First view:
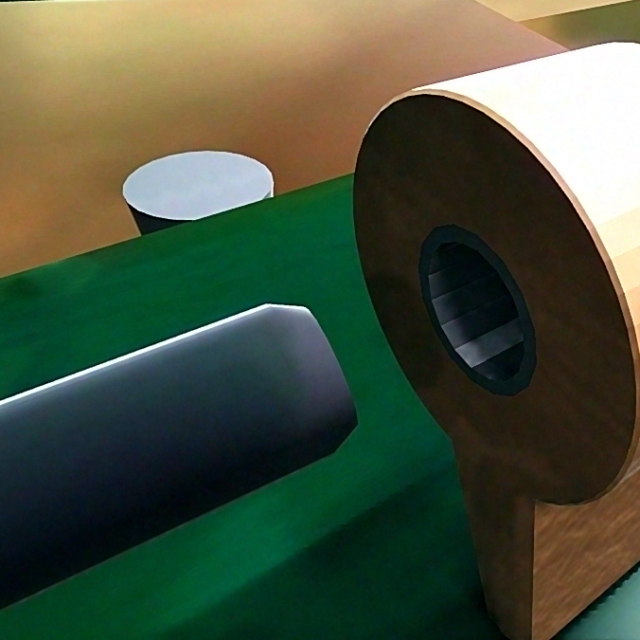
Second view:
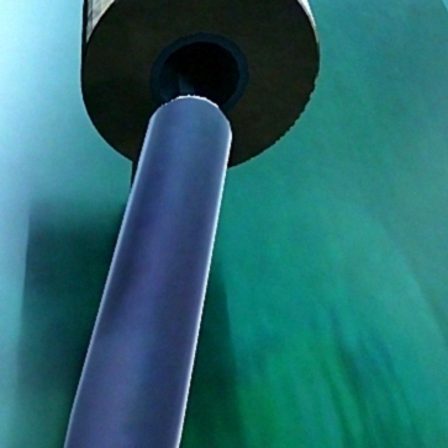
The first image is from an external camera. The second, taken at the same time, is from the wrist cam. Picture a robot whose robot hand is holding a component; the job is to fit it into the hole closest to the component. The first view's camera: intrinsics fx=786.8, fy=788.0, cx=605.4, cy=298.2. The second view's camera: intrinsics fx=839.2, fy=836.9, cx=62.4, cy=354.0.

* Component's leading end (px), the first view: (329, 368)
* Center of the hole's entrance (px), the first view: (474, 312)
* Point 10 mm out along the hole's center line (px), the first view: (417, 339)
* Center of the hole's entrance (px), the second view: (198, 79)
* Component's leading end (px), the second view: (191, 124)
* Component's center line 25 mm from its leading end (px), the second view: (177, 187)
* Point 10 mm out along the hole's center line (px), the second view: (201, 99)
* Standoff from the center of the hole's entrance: 22 mm
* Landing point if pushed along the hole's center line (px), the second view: (185, 79)
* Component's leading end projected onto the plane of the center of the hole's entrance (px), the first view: (459, 307)
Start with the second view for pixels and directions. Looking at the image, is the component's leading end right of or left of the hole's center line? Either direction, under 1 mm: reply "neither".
Left
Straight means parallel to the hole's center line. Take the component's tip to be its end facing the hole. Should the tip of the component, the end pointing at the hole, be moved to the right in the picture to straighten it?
No
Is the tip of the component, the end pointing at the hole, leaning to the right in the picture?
Yes
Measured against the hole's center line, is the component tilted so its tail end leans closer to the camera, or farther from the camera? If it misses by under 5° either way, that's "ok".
ok
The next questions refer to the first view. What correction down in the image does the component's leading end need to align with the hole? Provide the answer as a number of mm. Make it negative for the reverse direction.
2
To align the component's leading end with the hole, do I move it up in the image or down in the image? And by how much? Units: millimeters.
2 mm down
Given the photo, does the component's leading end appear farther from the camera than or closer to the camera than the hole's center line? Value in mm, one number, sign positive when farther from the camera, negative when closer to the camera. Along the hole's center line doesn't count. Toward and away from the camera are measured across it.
3
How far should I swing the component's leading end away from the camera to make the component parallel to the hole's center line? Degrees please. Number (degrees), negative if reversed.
11
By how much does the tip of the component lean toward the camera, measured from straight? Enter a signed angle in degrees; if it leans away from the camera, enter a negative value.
11°
